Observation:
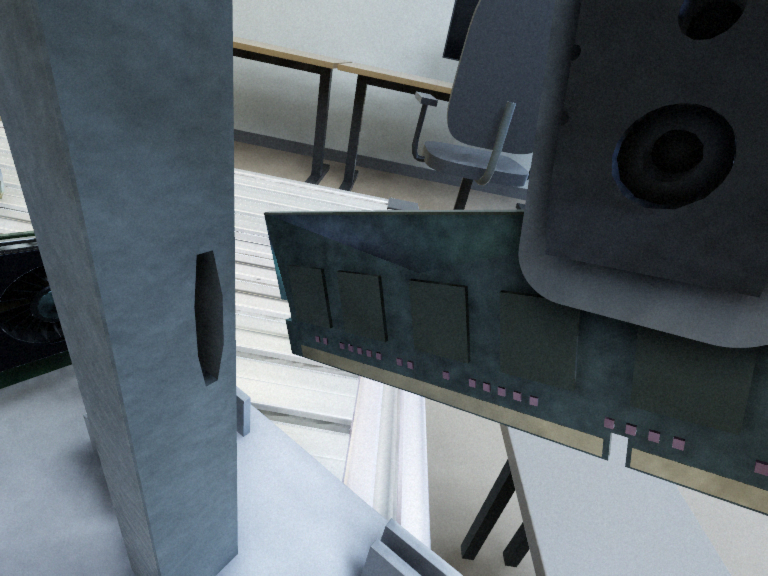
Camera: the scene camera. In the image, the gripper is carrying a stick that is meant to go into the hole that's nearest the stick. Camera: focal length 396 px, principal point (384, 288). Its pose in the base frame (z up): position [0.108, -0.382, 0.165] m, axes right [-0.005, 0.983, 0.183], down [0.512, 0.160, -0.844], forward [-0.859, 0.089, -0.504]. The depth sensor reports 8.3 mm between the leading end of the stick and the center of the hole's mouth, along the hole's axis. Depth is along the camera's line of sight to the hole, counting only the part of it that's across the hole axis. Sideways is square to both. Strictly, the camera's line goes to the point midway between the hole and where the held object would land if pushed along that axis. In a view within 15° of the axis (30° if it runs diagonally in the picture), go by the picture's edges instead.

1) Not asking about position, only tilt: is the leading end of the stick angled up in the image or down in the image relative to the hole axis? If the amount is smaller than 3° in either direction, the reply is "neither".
down
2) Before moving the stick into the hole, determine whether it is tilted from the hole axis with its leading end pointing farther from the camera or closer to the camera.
farther
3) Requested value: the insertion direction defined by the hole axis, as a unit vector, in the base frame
[-0.58, -0.81, 0.00]
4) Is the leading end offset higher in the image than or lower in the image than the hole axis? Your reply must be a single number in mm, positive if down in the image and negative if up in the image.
-14.4
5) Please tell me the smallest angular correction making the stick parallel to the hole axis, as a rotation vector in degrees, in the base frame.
[-17, 12, 3]
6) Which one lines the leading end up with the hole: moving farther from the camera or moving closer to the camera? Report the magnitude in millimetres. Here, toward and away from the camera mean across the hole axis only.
closer, 0.4 mm
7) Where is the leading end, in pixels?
(281, 286)
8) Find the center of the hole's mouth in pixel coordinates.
(210, 324)
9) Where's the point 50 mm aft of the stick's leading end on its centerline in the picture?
(523, 330)
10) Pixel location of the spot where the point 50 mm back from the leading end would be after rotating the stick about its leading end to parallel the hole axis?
(507, 425)
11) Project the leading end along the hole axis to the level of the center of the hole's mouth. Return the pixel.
(254, 269)
